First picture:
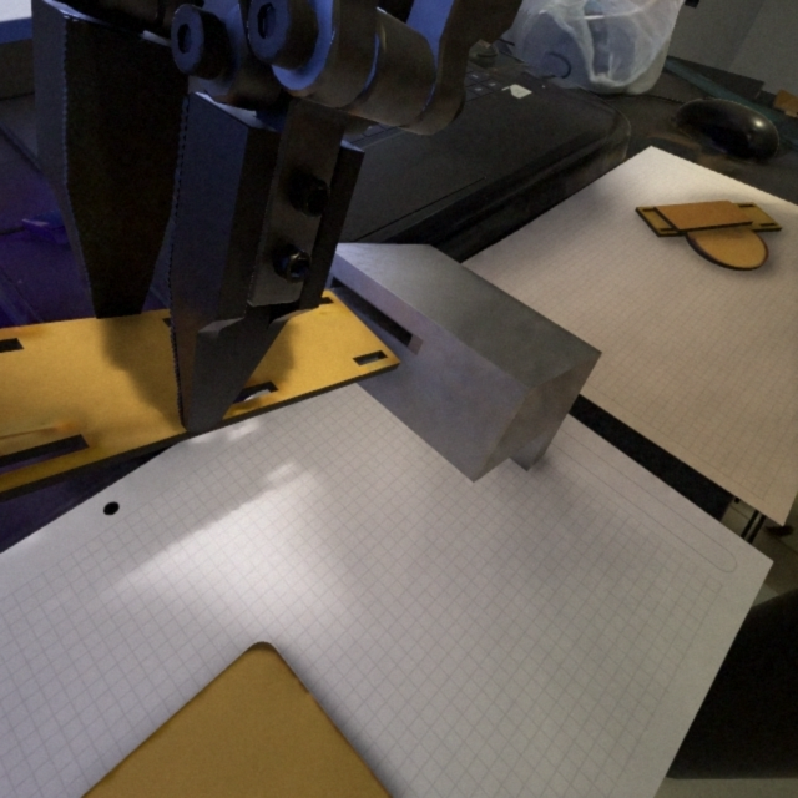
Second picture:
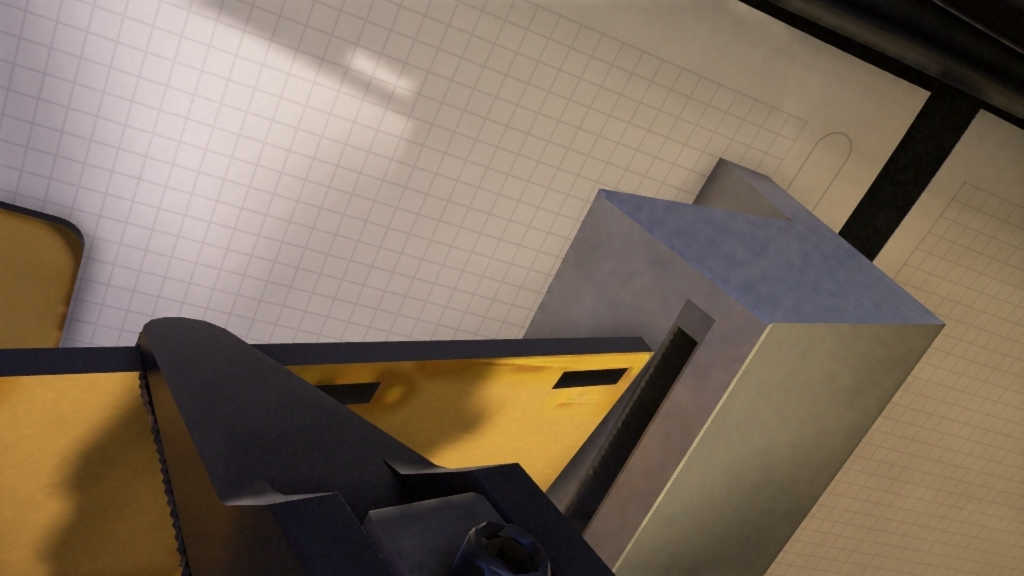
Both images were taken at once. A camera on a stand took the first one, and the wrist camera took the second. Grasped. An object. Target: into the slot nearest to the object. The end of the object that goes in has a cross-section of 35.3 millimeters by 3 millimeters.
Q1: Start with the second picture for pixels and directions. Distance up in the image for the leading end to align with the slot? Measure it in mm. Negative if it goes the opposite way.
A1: -1.8
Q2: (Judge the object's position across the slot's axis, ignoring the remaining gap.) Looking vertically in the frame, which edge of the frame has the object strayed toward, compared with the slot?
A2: The top edge
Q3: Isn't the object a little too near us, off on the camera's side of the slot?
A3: No
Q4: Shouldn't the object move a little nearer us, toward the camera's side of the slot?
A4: Yes
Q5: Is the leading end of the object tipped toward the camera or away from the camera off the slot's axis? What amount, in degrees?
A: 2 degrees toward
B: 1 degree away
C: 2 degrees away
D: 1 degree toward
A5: A
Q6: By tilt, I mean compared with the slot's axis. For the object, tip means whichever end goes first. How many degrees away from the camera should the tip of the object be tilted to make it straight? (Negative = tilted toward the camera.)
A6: 2°
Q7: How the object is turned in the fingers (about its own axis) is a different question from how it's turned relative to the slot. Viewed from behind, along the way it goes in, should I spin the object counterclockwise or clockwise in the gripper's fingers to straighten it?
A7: counterclockwise
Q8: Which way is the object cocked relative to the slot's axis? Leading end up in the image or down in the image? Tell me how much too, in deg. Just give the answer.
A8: 0 degrees
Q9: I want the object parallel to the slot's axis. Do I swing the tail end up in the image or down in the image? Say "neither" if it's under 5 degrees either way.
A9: neither
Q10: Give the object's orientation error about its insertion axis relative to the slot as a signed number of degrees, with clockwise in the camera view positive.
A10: 9°
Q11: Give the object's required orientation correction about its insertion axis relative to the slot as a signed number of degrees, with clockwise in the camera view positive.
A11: -9°
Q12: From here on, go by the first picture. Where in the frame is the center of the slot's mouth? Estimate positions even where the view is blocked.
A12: (369, 310)
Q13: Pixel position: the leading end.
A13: (362, 328)
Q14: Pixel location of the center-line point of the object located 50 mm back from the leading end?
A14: (223, 358)
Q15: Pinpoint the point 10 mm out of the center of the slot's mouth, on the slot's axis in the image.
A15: (347, 313)
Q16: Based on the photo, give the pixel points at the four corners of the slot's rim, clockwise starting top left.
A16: (333, 276), (413, 334), (407, 347), (329, 288)
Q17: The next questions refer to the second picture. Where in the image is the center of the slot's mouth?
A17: (626, 435)
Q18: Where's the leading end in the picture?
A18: (584, 427)
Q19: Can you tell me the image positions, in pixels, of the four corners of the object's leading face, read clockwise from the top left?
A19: (644, 336), (657, 351), (531, 509), (521, 494)
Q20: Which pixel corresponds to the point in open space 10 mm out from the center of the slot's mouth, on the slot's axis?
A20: (581, 441)
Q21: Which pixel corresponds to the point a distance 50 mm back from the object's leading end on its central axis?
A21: (281, 465)
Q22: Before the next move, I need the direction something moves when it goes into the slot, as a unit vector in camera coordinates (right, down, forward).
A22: [0.70, 0.03, 0.71]
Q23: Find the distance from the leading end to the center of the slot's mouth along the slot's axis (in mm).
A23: 3.1 mm
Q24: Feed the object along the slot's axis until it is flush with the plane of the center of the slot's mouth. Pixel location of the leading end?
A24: (598, 426)
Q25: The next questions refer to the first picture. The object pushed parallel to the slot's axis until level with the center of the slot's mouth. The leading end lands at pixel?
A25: (369, 327)
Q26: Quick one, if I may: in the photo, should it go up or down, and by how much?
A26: Up, 5.2 mm
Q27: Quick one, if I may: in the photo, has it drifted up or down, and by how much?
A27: Down, 5.2 mm
